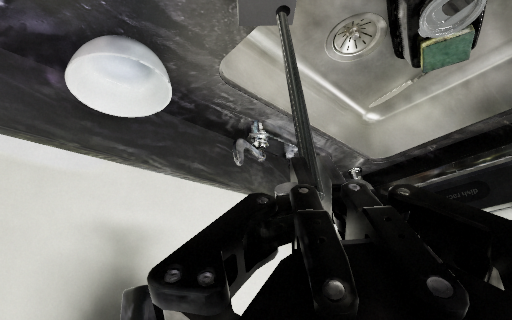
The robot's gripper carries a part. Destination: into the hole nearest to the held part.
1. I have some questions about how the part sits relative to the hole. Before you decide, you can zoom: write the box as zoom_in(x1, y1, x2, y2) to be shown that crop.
zoom_in(240, 0, 340, 100)
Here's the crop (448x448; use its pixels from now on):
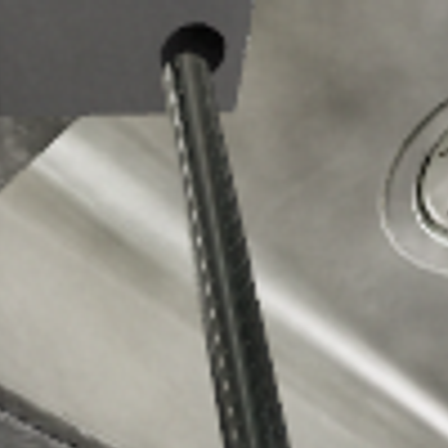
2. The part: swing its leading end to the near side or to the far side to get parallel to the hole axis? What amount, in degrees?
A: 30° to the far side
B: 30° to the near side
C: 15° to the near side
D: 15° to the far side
C
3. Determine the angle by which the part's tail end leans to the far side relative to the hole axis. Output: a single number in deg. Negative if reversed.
-15
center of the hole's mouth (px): (192, 53)
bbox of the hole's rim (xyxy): [160, 23, 225, 82]
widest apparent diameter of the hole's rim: 68 px
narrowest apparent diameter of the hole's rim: 56 px
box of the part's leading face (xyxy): [163, 53, 209, 100]
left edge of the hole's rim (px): (160, 61)
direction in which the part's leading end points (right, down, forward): [-0.03, -0.75, 0.66]
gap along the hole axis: 3.9 mm
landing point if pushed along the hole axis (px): (184, 64)
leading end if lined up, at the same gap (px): (195, 65)
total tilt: 15°
